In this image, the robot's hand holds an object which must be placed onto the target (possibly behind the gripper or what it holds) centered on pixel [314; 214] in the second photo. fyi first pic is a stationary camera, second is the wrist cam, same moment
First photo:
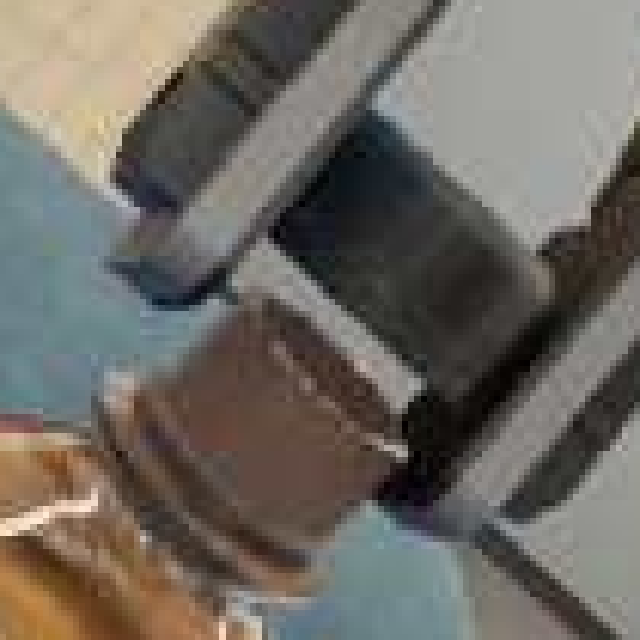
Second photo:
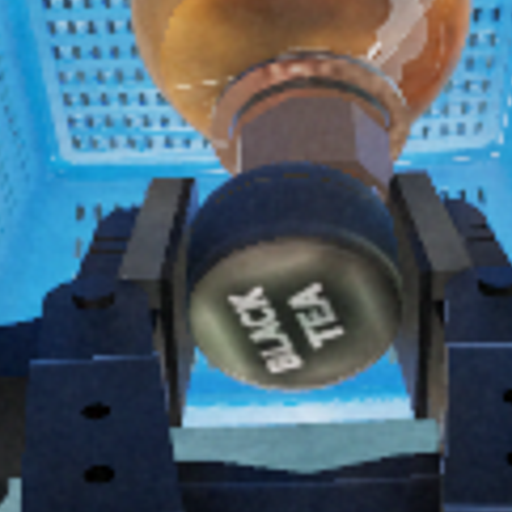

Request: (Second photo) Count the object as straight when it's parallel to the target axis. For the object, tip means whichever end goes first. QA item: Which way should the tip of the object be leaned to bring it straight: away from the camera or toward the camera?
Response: The tip should be leaned 11.9° toward the camera.
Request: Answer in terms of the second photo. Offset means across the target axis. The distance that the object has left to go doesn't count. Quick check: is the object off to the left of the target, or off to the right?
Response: It's off to the left.
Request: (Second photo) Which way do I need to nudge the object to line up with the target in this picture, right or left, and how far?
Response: Right, 3.6 mm
